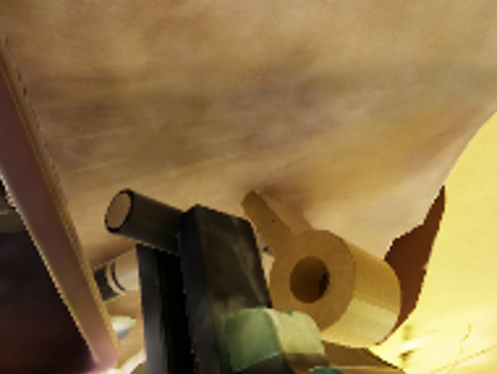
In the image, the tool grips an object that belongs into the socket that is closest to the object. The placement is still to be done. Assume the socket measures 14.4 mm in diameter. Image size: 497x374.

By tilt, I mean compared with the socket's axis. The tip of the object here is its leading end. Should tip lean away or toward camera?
away

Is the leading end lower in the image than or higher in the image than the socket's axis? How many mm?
0 mm

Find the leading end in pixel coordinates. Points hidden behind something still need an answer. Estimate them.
[252, 258]

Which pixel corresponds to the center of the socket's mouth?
[309, 279]

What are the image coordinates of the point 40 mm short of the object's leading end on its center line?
[134, 216]

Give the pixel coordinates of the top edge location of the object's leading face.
[258, 240]

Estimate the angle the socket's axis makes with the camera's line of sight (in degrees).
35 degrees

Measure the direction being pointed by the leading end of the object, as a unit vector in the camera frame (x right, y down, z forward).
[0.63, 0.42, 0.66]

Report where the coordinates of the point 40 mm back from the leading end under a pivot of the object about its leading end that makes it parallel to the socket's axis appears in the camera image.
[140, 216]
